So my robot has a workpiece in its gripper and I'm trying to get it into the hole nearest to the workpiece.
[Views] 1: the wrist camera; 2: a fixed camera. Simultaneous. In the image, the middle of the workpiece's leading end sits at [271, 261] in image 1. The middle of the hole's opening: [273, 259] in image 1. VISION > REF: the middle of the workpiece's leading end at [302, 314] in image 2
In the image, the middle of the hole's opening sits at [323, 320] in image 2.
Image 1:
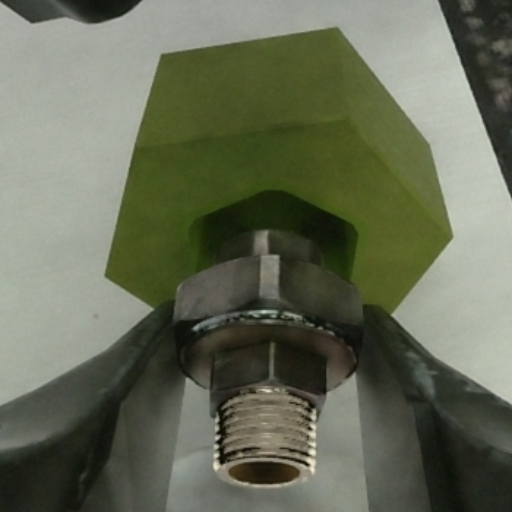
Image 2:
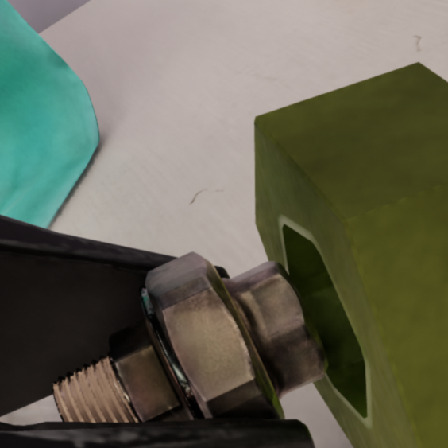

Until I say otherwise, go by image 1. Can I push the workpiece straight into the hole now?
Not yet. Swing the workpiece's rear end 6 degrees toward the viewer, pivoting on its leading end. Move the workpiece 4.0 mm away from the viewer. Then push it straight in.
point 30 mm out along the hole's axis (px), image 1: [270, 358]
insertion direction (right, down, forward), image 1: [0.00, -0.73, 0.68]
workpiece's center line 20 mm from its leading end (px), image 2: [216, 355]
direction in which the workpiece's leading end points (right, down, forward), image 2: [0.89, -0.43, 0.13]
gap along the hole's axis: 4.4 mm
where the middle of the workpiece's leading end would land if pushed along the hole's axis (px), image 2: [321, 307]
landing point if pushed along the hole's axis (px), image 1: [271, 247]
